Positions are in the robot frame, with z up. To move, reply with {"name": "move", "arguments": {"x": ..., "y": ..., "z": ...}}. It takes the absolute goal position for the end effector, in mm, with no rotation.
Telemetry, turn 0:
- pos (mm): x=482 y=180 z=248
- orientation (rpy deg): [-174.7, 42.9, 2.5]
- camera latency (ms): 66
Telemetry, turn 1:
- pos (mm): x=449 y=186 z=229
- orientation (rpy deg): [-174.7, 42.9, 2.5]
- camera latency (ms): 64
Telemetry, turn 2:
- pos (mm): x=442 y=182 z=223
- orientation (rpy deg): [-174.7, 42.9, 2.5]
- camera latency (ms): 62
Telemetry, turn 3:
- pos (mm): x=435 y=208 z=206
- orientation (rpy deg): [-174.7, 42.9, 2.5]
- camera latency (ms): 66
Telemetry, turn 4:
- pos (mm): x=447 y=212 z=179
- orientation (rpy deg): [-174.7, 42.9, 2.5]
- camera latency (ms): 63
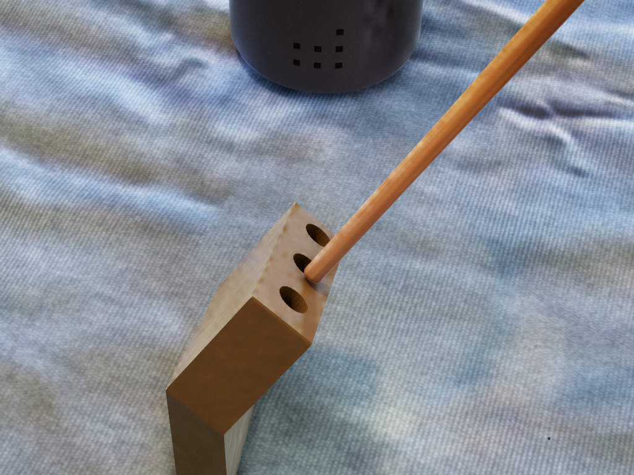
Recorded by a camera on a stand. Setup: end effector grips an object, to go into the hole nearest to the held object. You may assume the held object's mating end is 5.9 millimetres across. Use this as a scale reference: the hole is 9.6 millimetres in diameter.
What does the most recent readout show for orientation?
[-174.7, 42.9, 2.5]
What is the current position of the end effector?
x=447 y=212 z=179
